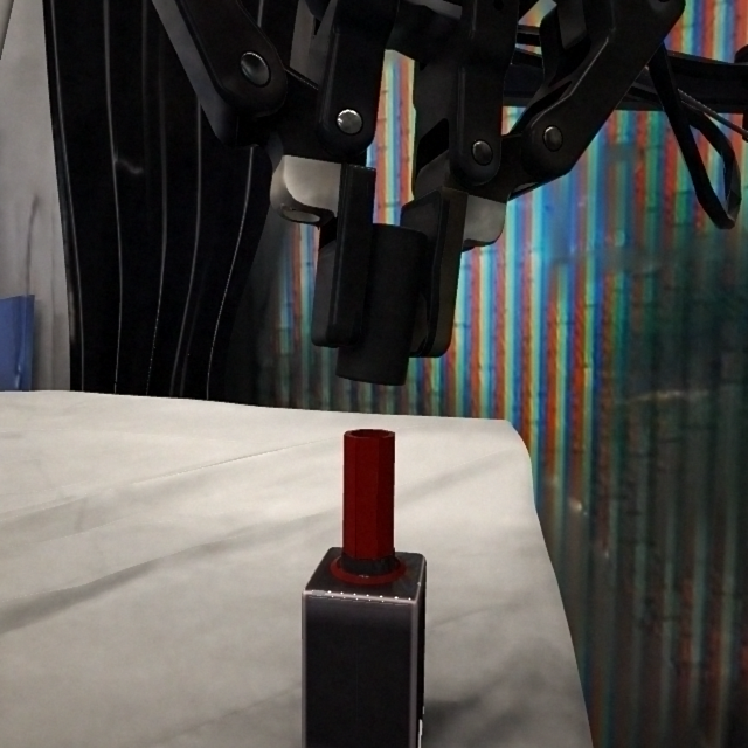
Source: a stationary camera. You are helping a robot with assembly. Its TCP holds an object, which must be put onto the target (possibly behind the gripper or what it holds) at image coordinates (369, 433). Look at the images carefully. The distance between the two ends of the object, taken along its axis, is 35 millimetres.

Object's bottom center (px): (369, 379)
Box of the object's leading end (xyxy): [334, 373, 405, 386]
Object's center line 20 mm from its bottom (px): (382, 295)
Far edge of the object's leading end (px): (369, 376)
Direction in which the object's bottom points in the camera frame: [-0.15, 0.99, 0.09]
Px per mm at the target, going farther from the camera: 0.8
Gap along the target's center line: 13 mm
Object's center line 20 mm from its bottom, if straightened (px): (369, 294)
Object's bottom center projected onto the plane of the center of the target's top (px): (370, 433)
